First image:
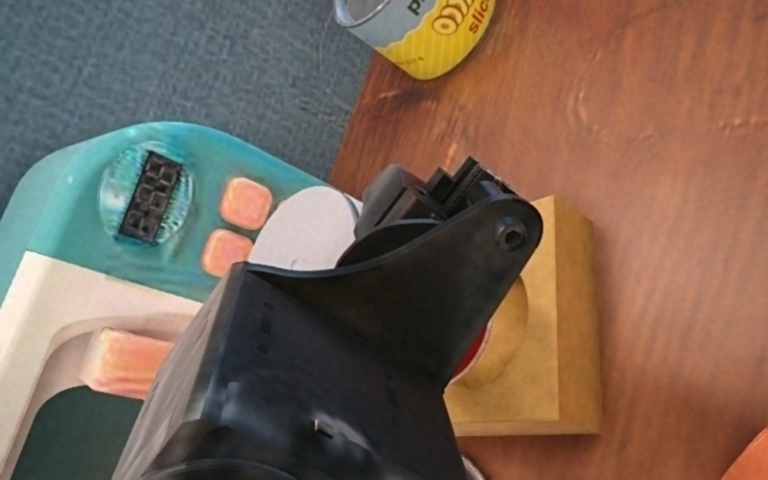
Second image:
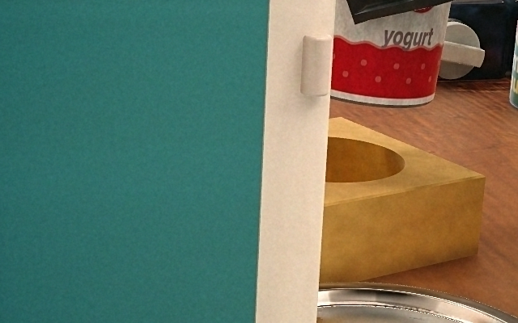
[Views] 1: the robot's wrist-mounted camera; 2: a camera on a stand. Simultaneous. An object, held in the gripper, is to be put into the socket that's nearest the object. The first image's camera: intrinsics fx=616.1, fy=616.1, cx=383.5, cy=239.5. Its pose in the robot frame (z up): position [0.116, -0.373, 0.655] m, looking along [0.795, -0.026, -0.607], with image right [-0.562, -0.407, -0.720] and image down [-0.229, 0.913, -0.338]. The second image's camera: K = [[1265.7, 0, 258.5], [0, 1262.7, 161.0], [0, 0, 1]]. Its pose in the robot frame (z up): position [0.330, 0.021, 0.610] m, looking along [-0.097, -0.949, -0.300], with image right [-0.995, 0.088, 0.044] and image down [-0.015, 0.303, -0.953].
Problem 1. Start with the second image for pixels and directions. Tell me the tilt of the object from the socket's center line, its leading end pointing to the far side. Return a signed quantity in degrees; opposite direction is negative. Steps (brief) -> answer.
Leading end at [363, 89]
20 mm back along its center line: [373, 27]
If it were straight, that would be at [368, 27]
The difference has a component of 0.2 px to the far side
At about 0.63 px/mm, that's 0.2 / 0.63 = 0.3 mm
Its back end leans asin(0.3 / 20) = 1° that way, so its leading end points to the near side
Answer: -1
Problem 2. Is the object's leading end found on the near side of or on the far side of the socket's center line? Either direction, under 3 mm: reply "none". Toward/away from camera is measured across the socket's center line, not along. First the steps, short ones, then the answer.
The second image: leading end at [363, 89], socket at [328, 158]
The first image: leading end at [436, 319], socket at [469, 318]
Let g be the gap along the axis, d the offset away from the second image's camera, and s the offset to the right in the second image
s ≈ 9.9 mm
In the second image it looks 22.3 mm out along the axis: 0.96 g + 0.29 d = 22.3
In the first image it looks 4.3 mm across the axis (down is positive): -0.98 d + 0.22 s = 4.3
Solving: g = 23.9 mm, d = -2.2 mm
Answer: none
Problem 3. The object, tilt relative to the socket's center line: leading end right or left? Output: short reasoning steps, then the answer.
Leading end at [363, 89]
20 mm back along its center line: [373, 27]
If it were straight, that would be at [368, 27]
The difference has a component of 5.2 px right
At about 3.23 px/mm, that's 5.2 / 3.23 = 1.6 mm
Its back end leans asin(1.6 / 20) = 5° that way, so its leading end points left
Answer: Left
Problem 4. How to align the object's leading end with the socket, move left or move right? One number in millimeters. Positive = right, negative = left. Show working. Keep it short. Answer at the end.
Leading end at [363, 89], socket at [328, 158]
Gap along the axis ≈ 24.0 mm
Pushed straight in, it lands at [358, 162]
Its miss has a component of 30.7 px right
Scale that way ≈ 3.11 px/mm
Offset = 30.7 / 3.11 = 9.9 mm
Answer: -9.9
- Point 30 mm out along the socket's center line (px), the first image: [411, 295]
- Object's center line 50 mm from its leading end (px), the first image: [322, 276]
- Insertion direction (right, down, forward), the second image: [-0.04, 0.95, 0.30]
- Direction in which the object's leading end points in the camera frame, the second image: [-0.13, 0.95, 0.29]
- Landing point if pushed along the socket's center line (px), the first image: [483, 337]
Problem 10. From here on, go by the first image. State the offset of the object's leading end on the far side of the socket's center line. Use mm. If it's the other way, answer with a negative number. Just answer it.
-9.1
